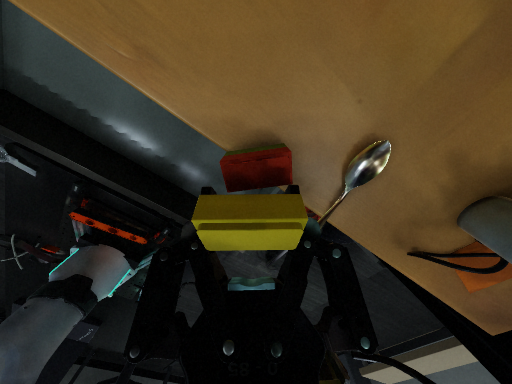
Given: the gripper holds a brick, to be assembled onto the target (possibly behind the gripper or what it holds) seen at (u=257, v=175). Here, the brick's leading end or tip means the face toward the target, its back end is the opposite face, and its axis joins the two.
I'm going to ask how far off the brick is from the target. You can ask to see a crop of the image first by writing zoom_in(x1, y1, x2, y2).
zoom_in(180, 120, 340, 280)
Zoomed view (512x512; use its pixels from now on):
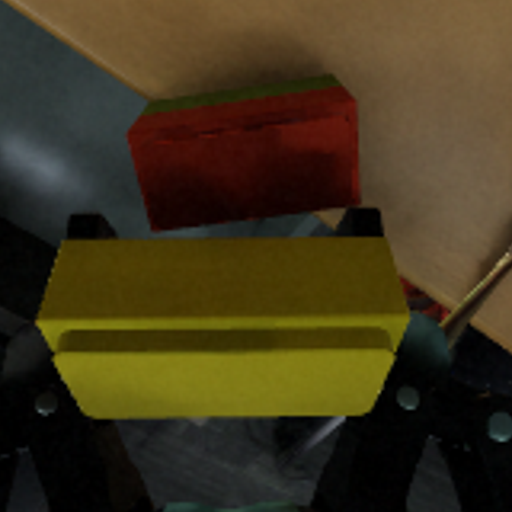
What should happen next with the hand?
Tilt the brick's back end 19 degrees toward the viewer, pivoting on its leading end. Twist it 8 degrees anticlockwise, as seen from its back end. Shift the brick 0.45 cm to the right and 1.08 cm toward the viewer. Then slide it straight on.
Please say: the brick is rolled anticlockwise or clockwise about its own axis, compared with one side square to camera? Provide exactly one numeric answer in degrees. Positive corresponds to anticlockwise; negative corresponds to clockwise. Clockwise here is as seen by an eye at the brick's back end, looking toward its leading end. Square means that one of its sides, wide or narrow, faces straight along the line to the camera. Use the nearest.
+2
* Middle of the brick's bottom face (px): (227, 285)
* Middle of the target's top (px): (247, 177)
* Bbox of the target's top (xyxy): [132, 113, 355, 233]
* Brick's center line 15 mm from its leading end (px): (226, 346)
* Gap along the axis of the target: 3.76 cm
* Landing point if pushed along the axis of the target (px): (231, 211)
